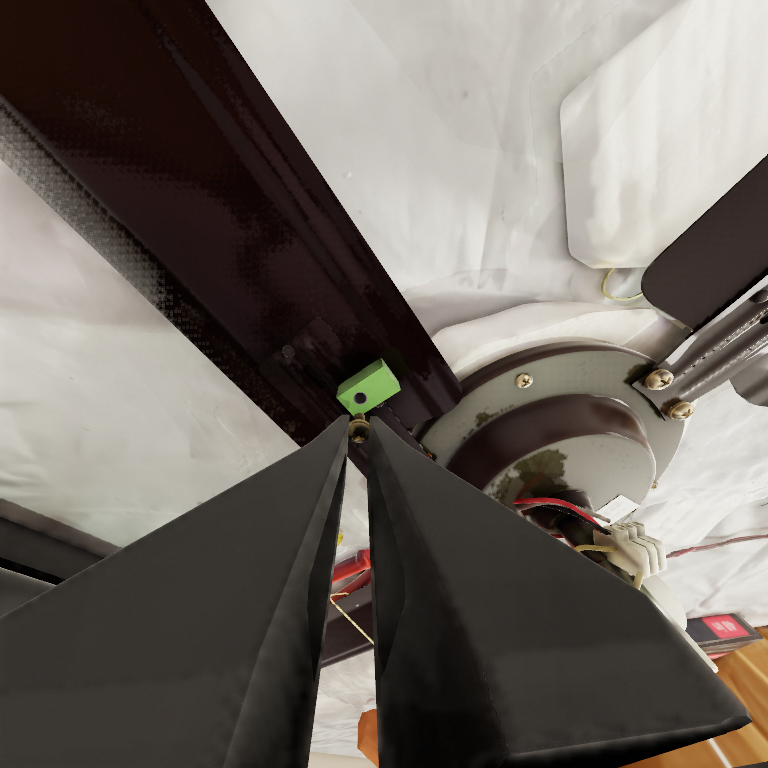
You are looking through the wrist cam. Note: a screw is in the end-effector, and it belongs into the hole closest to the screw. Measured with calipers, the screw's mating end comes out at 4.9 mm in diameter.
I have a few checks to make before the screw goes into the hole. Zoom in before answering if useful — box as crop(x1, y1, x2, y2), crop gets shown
crop(300, 350, 400, 450)
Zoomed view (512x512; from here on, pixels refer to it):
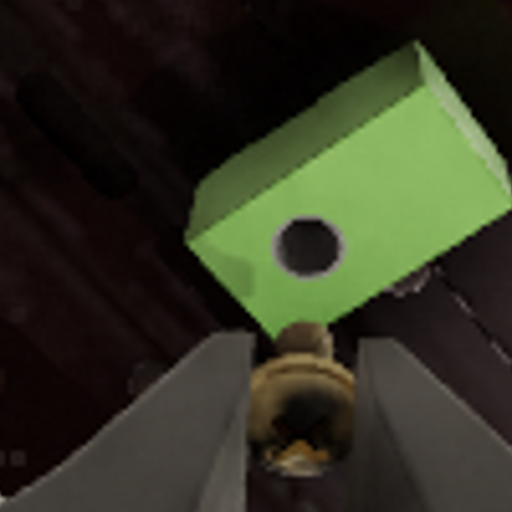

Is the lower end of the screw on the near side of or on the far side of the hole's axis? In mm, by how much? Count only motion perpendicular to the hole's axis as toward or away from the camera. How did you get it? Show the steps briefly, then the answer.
Leading end at [304, 341], hole at [308, 248]
Gap along the axis ≈ 6.8 mm
Pushed straight in, it lands at [306, 298]
Its miss has a component of 50.9 px to the far side
Scale that way ≈ 9.56 px/mm
Offset = 50.9 / 9.56 = 5.3 mm
Answer: Far side, 5.3 mm

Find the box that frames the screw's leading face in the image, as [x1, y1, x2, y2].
[275, 317, 333, 364]

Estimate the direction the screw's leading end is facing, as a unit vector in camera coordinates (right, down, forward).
[-0.07, -0.45, 0.89]

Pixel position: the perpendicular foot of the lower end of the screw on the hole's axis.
[306, 287]

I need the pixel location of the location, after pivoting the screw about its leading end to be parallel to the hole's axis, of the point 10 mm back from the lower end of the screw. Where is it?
[301, 413]
